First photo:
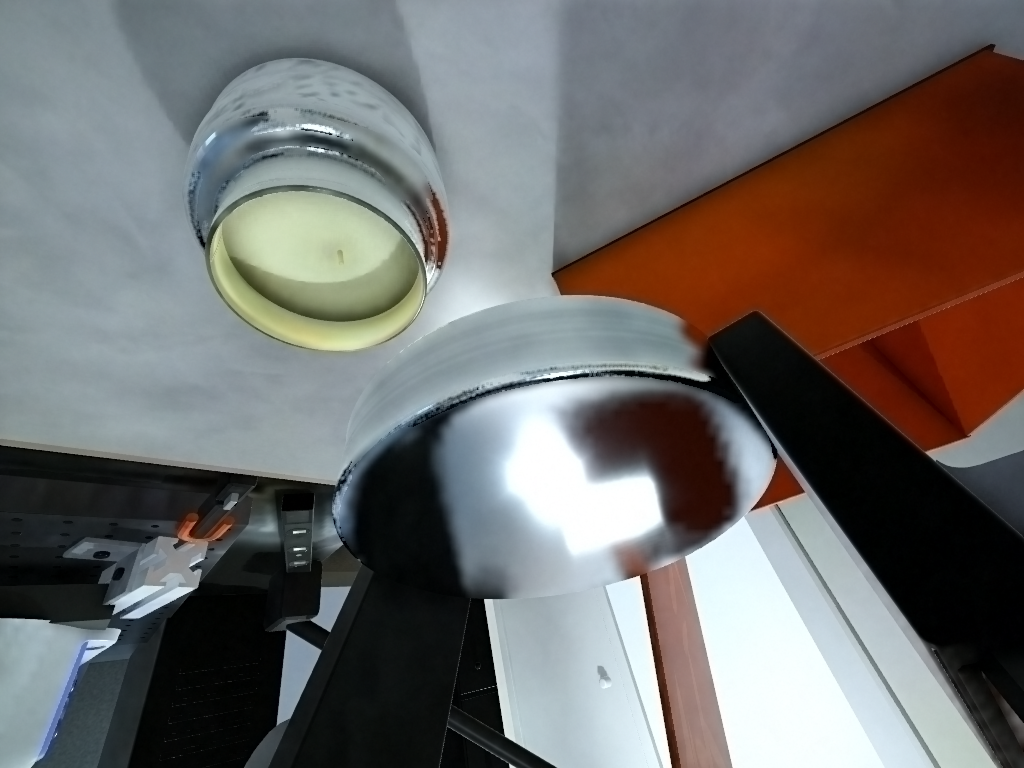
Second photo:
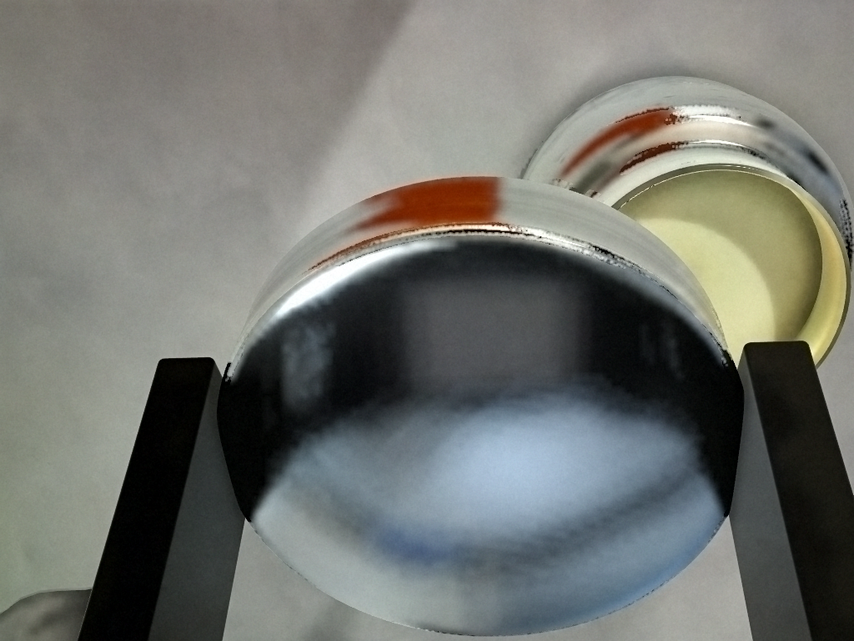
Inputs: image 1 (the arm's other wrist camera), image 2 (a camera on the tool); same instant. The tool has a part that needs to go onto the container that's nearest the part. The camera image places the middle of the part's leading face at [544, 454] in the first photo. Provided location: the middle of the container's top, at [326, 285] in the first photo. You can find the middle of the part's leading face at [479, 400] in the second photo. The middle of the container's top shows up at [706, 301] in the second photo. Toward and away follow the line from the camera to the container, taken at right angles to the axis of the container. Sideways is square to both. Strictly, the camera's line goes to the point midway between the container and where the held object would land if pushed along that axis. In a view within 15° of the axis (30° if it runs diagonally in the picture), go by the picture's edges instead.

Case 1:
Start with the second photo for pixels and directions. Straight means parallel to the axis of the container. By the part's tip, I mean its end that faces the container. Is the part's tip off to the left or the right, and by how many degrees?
The right, 3°
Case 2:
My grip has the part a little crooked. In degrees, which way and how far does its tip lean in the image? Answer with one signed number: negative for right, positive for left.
-3°
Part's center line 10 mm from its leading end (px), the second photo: [477, 450]
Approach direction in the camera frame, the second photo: [0.08, -0.37, 0.93]
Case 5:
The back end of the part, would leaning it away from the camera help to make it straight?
No
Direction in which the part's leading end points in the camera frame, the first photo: [-0.10, -0.70, 0.71]
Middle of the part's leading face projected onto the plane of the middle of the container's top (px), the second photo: [486, 238]
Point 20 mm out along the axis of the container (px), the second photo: [729, 338]
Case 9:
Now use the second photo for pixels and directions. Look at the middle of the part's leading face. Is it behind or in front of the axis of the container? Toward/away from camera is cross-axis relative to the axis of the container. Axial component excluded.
In front
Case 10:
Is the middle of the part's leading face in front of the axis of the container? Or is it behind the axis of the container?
In front
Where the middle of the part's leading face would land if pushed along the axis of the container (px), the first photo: [476, 218]
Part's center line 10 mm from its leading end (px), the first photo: [554, 507]
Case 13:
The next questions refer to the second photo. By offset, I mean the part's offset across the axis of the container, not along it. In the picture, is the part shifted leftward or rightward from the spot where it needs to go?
It's shifted leftward.
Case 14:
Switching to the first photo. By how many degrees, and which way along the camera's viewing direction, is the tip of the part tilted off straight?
7° away from the camera
